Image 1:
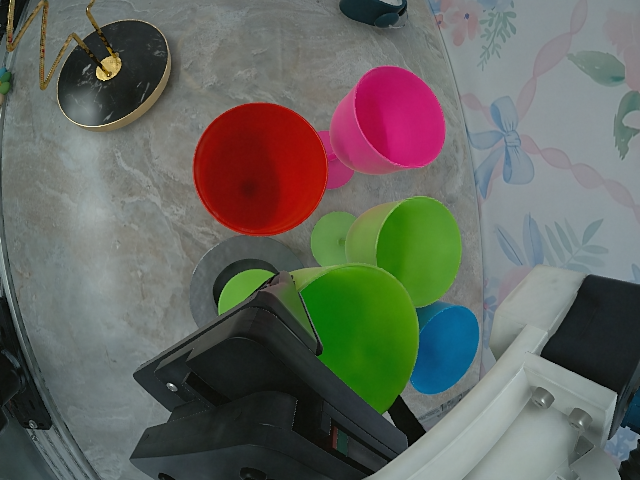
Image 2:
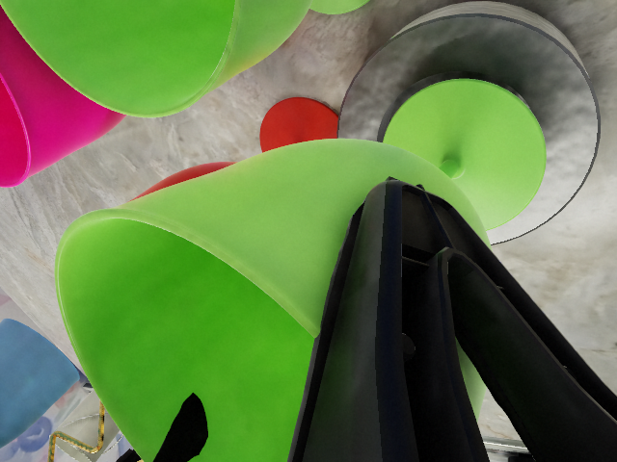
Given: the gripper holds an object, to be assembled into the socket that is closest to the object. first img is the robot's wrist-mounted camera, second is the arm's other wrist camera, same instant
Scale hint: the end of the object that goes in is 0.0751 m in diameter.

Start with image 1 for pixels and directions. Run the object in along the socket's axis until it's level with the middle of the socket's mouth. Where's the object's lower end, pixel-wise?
(254, 302)
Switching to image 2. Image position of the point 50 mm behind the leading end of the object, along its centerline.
(421, 198)
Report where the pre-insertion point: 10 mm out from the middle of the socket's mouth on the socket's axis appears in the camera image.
(448, 158)
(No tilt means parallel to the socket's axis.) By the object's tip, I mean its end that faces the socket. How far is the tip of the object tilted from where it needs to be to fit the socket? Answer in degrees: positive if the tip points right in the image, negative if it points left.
+10.1°
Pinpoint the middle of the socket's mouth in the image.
(451, 150)
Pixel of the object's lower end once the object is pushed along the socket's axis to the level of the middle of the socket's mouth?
(460, 143)
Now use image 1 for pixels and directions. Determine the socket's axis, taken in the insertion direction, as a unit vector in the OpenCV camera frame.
[-0.31, -0.04, 0.95]
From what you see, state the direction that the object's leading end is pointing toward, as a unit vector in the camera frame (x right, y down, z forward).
[-0.46, 0.09, 0.88]
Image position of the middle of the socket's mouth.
(250, 297)
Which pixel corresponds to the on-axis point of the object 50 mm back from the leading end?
(273, 316)
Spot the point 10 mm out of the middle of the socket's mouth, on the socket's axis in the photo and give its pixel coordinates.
(251, 300)
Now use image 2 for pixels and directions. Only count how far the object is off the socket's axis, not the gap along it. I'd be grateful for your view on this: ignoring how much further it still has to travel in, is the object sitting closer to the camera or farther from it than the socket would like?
closer
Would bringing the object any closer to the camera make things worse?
Yes
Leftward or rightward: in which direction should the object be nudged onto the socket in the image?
Leftward
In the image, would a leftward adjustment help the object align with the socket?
Yes
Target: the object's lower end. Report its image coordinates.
(455, 161)
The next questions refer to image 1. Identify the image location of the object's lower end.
(256, 308)
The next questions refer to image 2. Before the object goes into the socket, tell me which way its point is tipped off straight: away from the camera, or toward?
Away
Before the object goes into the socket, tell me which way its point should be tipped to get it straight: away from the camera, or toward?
Toward
